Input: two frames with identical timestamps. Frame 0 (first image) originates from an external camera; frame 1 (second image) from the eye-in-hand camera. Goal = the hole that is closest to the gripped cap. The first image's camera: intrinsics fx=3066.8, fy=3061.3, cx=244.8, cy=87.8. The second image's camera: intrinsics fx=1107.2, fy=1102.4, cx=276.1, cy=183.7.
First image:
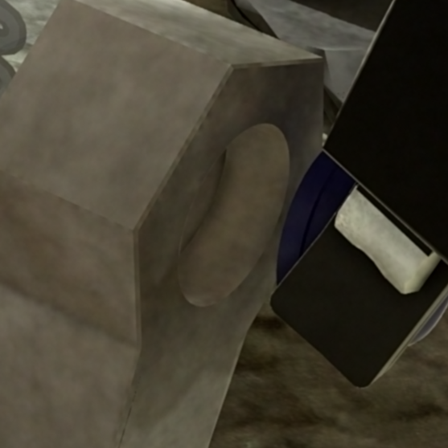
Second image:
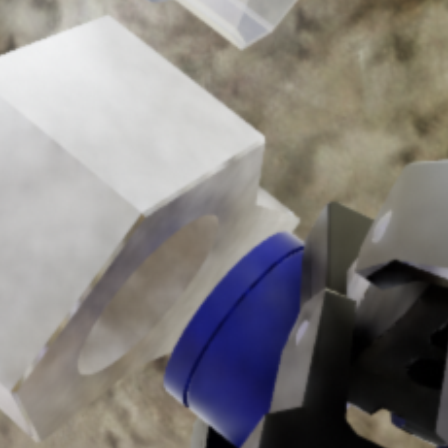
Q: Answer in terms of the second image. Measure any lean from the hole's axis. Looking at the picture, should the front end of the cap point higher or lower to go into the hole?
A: higher
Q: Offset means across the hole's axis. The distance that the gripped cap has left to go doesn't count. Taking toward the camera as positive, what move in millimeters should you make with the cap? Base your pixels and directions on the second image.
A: -4.2 mm
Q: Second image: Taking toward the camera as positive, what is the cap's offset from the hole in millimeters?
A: 4.2 mm
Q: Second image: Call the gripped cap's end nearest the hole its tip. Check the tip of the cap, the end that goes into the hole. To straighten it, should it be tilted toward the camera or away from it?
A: Toward the camera
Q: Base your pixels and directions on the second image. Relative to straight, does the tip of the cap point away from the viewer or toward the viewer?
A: away
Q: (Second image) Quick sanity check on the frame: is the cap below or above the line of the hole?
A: Above
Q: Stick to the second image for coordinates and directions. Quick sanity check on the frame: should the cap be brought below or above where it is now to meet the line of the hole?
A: Below
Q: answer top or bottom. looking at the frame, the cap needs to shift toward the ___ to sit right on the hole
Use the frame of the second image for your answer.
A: bottom
